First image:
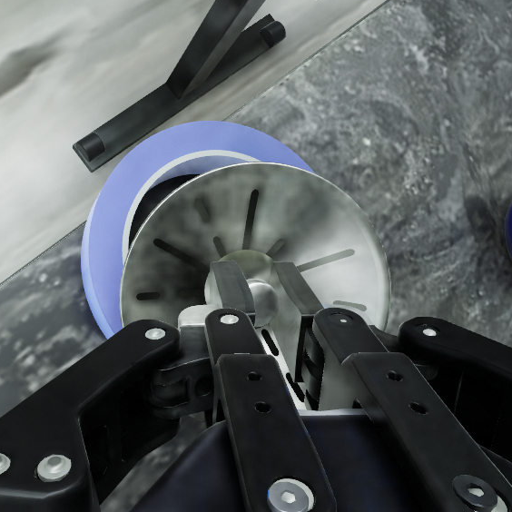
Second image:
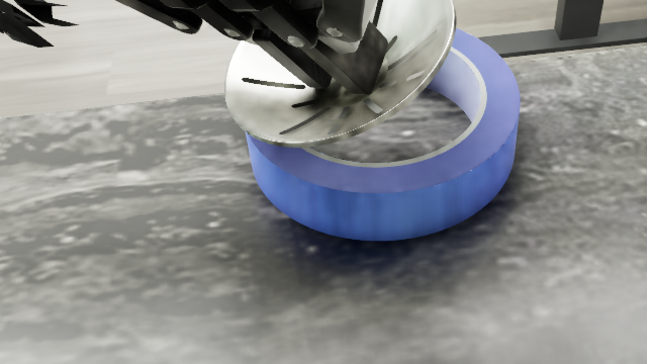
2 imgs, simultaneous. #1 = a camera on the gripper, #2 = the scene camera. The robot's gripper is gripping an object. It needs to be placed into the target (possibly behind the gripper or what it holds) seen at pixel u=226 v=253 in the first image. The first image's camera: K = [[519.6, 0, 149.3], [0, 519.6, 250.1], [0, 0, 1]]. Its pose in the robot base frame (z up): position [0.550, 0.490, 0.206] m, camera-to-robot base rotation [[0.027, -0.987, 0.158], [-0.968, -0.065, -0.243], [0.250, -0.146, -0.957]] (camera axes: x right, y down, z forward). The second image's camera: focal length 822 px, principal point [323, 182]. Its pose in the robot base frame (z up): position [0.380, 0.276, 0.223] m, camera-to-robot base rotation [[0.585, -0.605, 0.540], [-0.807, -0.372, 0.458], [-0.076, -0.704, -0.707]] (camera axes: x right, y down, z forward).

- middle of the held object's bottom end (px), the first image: [244, 289]
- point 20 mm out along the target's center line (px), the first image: [250, 244]
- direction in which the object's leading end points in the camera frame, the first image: [-0.03, -0.12, 0.99]
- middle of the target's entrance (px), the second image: [378, 93]
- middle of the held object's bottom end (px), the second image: [353, 78]
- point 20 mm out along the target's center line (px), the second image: [377, 50]
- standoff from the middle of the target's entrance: 16.9 mm
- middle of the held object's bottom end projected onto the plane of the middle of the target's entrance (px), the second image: [355, 114]
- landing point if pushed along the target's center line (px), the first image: [225, 292]
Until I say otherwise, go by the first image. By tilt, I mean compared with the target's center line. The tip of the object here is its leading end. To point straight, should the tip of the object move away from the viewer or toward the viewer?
toward
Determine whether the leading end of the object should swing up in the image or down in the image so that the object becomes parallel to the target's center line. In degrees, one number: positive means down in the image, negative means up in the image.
+11
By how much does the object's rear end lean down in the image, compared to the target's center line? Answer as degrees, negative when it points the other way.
+11
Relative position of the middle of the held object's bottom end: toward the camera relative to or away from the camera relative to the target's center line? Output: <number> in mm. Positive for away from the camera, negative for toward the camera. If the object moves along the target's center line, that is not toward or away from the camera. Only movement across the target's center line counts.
-4.9
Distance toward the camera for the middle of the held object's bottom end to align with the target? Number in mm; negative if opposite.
-4.9
